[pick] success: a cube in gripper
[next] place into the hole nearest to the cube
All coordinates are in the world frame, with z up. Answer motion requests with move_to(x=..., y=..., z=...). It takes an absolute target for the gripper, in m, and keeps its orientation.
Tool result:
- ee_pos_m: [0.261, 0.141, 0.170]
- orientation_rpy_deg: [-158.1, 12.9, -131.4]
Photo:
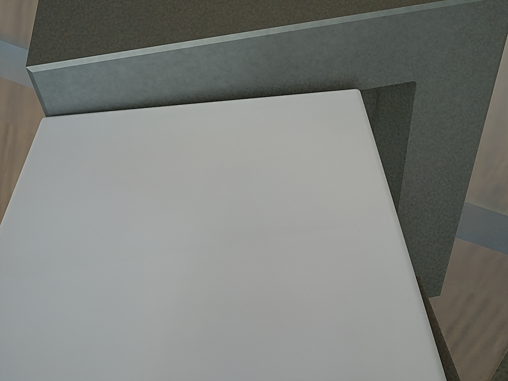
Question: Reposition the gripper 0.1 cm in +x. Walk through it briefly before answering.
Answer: Now at [0.261, 0.141, 0.170]
Move by [0.001, 0.000, 0.000]
x: 0.261 + 0.001 = 0.262
y: 0.141 + 0.000 = 0.141
z: 0.170 + 0.000 = 0.170
=> move_to(x=0.262, y=0.141, z=0.170)
